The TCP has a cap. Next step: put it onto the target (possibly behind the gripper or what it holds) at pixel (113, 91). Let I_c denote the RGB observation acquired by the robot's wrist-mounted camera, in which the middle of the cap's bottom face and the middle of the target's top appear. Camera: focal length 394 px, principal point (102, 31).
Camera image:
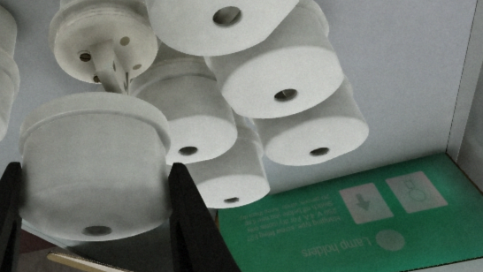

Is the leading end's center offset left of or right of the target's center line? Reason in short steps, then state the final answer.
Leading end at (94, 134), target at (113, 91)
Gap along the axis ≈ 18.3 mm
Pushed straight on, it lands at (94, 90)
Its miss has a component of 19.4 px left
Scale that way ≈ 2.65 px/mm
Offset = 19.4 / 2.65 = 7.3 mm
Answer: left
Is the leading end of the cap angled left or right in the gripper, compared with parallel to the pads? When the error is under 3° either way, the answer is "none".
none
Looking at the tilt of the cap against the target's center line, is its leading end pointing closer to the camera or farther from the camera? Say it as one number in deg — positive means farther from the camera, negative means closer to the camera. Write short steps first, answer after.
Leading end at (94, 134)
30 mm back along its center line: (96, 226)
If it were straight, that would be at (96, 226)
The difference has a component of 0.4 px farther from the camera
At about 1.19 px/mm, that's 0.4 / 1.19 = 0.3 mm
Its rear end leans asin(0.3 / 30) = 1° that way, so its leading end points closer to the camera
Answer: -1
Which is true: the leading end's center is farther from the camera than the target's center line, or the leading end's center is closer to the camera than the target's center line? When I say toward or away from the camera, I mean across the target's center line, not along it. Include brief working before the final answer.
Leading end at (94, 134), target at (113, 91)
Gap along the axis ≈ 18.3 mm
Pushed straight on, it lands at (94, 90)
Its miss has a component of 1.7 px closer to the camera
Scale that way ≈ 1.57 px/mm
Offset = 1.7 / 1.57 = 1.1 mm
Answer: closer
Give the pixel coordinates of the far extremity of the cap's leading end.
(97, 166)
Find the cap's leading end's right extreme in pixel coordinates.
(168, 130)
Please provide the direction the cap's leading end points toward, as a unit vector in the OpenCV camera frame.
[-0.03, -0.72, 0.69]
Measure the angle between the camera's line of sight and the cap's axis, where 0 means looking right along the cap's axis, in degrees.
61°
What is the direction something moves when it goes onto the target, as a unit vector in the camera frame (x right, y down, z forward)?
[-0.03, -0.71, 0.70]
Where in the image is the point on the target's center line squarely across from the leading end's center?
(116, 134)
